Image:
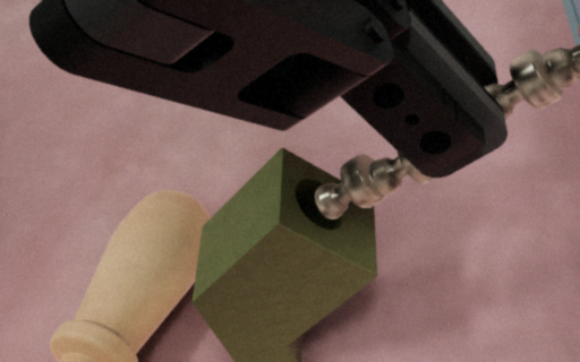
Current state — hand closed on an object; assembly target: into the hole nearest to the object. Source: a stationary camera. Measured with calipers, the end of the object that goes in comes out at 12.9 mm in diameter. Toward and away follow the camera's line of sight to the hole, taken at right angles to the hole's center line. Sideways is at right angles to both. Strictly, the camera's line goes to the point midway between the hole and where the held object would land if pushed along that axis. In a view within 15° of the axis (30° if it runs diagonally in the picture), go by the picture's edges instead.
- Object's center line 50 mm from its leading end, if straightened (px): [460, 83]
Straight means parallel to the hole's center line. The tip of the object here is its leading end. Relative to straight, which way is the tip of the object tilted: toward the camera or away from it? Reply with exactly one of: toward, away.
toward
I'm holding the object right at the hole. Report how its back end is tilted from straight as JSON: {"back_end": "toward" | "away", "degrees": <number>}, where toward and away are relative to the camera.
{"back_end": "away", "degrees": 6}
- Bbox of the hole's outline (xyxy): [295, 178, 343, 229]
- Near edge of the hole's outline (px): [306, 215]
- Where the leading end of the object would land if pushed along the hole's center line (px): [319, 208]
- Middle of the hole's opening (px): [319, 203]
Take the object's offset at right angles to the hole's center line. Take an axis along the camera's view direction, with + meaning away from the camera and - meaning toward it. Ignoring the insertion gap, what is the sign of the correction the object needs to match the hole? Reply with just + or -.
+
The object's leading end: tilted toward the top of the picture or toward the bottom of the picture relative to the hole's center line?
Up
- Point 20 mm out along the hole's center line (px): [369, 159]
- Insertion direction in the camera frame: [-0.59, 0.56, 0.58]
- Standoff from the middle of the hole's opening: 1.5 mm
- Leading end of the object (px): [323, 205]
